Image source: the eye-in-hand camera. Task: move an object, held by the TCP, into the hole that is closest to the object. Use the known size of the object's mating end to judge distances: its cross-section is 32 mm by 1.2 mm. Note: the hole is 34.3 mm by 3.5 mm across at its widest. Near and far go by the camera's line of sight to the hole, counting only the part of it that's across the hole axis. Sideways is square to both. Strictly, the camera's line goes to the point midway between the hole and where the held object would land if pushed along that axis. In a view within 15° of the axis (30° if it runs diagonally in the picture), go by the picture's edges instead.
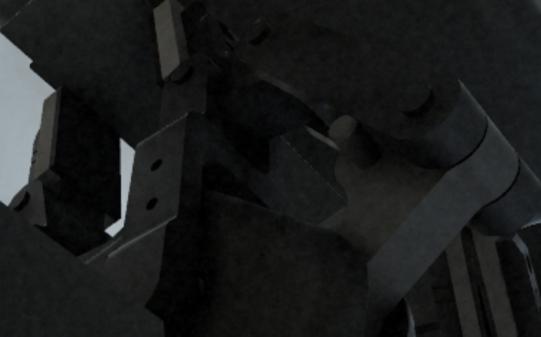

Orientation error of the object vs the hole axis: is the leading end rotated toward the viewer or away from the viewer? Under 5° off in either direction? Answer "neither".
neither
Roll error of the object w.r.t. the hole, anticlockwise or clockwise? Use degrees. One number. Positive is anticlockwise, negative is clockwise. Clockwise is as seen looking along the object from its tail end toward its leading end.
20.3
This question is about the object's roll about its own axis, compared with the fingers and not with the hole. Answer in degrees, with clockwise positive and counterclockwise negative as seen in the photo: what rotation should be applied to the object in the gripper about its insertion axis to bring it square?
+2.0°
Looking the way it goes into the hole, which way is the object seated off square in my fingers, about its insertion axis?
Counterclockwise
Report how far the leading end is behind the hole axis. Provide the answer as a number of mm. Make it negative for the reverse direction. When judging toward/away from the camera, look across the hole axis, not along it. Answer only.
-6.3
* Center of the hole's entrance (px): [447, 322]
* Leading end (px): [304, 233]
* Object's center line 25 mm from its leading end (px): [253, 185]
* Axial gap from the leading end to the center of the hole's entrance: 75.9 mm
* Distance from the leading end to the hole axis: 13.7 mm
